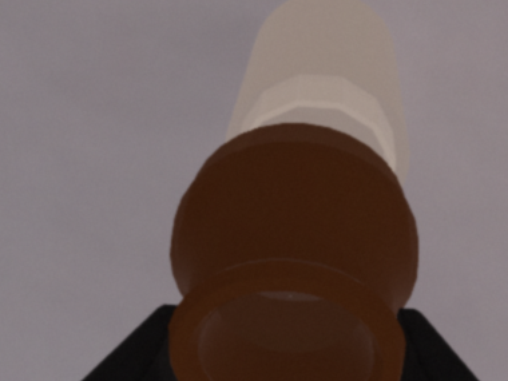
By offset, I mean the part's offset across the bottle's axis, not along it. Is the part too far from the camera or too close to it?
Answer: Too close to the camera, by 7 mm.

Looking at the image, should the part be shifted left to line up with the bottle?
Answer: No

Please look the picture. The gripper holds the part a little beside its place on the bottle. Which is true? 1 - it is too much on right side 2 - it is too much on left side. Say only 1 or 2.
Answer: 2
